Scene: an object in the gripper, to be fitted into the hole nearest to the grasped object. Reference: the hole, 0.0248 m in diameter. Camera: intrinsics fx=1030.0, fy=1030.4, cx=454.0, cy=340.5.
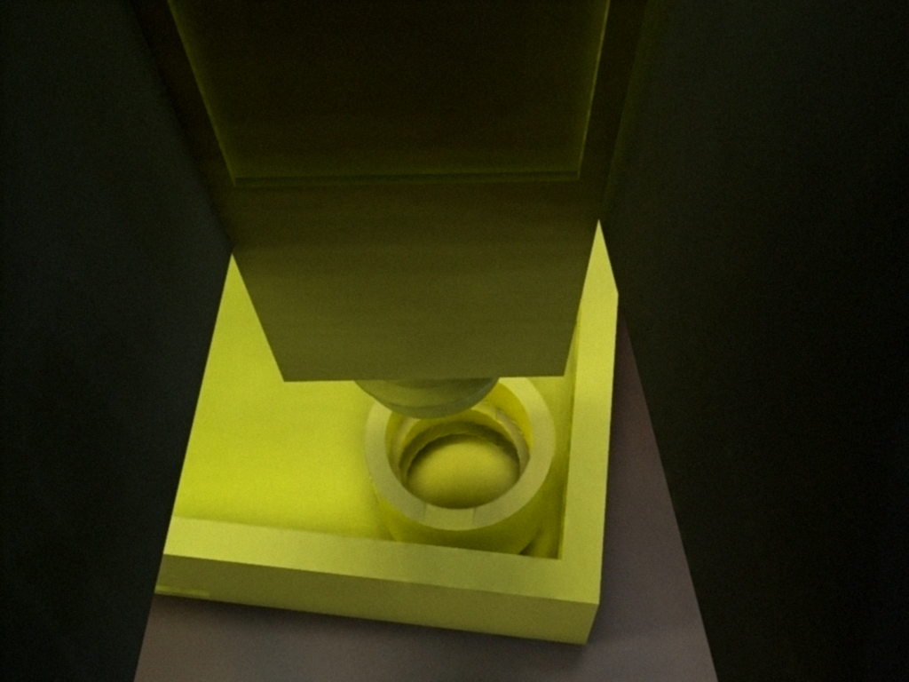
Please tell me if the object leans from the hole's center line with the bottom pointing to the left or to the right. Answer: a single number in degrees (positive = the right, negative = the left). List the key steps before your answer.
Bottom at [431, 350]
50 mm back along its center line: [415, 120]
If it were straight, that would be at [397, 99]
The difference has a component of 15.6 px to the right
At about 10.97 px/mm, that's 15.6 / 10.97 = 1.4 mm
Its back end leans asin(1.4 / 50) = 2° that way, so its bottom points to the left
So: -2
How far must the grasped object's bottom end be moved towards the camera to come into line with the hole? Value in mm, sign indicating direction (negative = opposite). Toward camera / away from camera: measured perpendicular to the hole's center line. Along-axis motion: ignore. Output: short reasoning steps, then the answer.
Bottom at [431, 350], hole at [458, 438]
Gap along the axis ≈ 37.1 mm
Pushed straight in, it lands at [445, 453]
Its miss has a component of 13.2 px nearer to the camera
Scale that way ≈ 5.57 px/mm
Offset = 13.2 / 5.57 = 2.4 mm
So: -2.4
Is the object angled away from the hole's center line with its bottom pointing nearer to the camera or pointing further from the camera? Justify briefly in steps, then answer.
If it were straight, the object would be seen about 28° from end-on
It's seen about 25° from end-on
Its back end leans 28 - 25 = 3° nearer to the camera, so its bottom points further from the camera
So: further
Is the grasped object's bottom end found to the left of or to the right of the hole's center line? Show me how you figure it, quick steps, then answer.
Bottom at [431, 350], hole at [458, 438]
Gap along the axis ≈ 37.1 mm
Pushed straight in, it lands at [445, 453]
Its miss has a component of 15.0 px to the left
Scale that way ≈ 5.99 px/mm
Offset = 15.0 / 5.99 = 2.5 mm
So: left
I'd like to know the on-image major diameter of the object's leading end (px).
153
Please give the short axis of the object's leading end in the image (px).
137
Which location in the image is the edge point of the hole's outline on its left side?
[384, 447]
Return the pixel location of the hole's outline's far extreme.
[450, 371]
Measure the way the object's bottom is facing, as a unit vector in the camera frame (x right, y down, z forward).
[0.01, 0.43, 0.90]
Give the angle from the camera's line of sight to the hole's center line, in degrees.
23
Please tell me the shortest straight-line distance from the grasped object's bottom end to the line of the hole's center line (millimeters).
3.4
